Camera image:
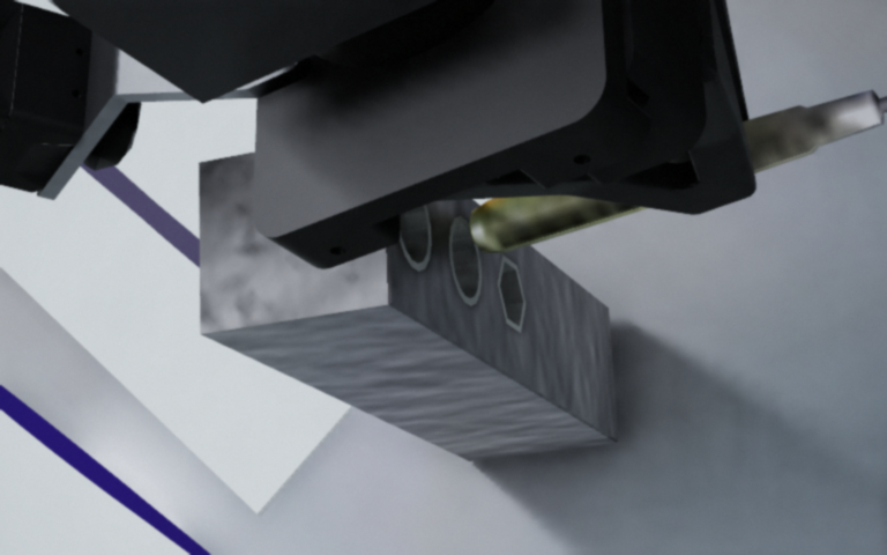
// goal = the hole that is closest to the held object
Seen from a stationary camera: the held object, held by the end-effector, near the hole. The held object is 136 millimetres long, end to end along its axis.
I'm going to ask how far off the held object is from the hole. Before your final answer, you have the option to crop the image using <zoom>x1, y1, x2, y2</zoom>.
<zoom>420, 120, 610, 310</zoom>
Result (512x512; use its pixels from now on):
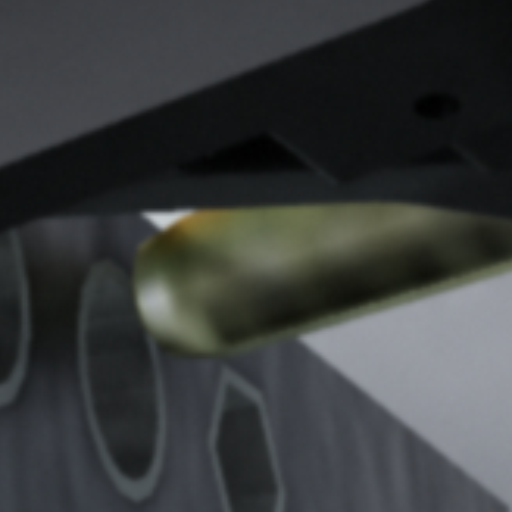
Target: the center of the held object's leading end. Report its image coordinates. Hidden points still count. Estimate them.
[146, 304]
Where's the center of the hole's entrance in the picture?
[122, 379]
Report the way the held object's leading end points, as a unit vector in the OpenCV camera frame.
[-0.87, 0.26, 0.42]
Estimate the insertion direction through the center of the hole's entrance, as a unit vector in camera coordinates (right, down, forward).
[-0.93, 0.15, 0.35]
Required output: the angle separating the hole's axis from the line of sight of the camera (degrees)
70°
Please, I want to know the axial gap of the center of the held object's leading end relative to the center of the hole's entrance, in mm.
1 mm
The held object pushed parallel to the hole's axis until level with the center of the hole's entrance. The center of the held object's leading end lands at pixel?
[133, 307]
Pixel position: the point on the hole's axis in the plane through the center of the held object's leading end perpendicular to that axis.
[135, 377]
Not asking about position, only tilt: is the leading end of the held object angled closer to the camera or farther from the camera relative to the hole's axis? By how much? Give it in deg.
Farther, 5°
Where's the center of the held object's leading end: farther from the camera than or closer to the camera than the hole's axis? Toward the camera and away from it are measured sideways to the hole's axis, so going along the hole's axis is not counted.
Farther
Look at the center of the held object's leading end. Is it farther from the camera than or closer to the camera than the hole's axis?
Farther
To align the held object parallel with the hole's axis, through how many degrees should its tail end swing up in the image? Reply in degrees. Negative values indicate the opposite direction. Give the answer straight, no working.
-7
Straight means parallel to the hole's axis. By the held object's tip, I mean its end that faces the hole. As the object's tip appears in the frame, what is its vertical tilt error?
Tip tilted down
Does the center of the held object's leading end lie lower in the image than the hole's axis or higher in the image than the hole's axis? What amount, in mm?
Higher, 5 mm
